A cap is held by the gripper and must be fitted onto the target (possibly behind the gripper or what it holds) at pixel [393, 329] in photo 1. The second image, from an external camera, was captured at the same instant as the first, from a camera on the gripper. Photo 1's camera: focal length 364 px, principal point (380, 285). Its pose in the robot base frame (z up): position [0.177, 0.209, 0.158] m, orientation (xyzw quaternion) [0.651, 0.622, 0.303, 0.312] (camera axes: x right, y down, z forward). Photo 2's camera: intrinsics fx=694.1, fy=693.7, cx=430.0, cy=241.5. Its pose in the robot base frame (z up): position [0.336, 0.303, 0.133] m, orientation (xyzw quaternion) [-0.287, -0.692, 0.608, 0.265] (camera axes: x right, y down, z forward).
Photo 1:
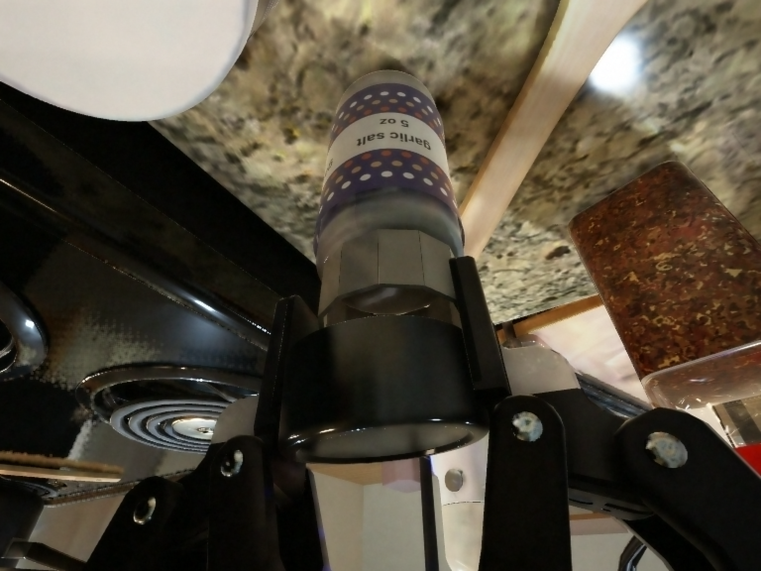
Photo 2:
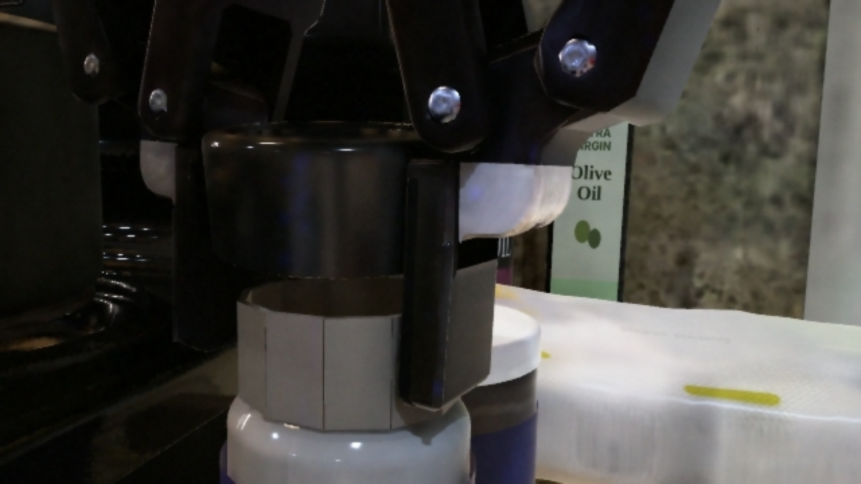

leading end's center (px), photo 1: (380, 355)
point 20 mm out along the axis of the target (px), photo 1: (395, 405)
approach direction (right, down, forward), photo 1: [-0.01, -0.78, 0.62]
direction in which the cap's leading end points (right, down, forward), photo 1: [-0.06, -0.84, 0.54]
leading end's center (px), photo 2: (343, 248)
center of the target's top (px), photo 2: (352, 293)
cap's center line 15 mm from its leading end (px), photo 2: (339, 164)
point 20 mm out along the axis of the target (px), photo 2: (352, 180)
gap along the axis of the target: 7.7 mm
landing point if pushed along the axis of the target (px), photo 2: (343, 290)
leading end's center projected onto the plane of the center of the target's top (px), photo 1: (380, 329)

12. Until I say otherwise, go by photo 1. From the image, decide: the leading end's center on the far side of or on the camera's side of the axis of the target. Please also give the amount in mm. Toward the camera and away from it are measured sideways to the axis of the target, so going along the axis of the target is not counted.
0.5 mm to the camera's side

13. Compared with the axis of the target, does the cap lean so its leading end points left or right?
left

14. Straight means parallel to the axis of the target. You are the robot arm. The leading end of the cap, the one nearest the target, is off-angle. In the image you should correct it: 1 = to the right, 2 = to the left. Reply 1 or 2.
1

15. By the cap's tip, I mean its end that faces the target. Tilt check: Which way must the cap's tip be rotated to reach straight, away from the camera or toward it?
The tip must be rotated 5.5° away from the camera.

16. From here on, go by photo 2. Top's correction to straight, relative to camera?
5.6° away from the camera.

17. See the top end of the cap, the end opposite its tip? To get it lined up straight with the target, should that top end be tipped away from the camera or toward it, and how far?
Away from the camera, 5.6 degrees.
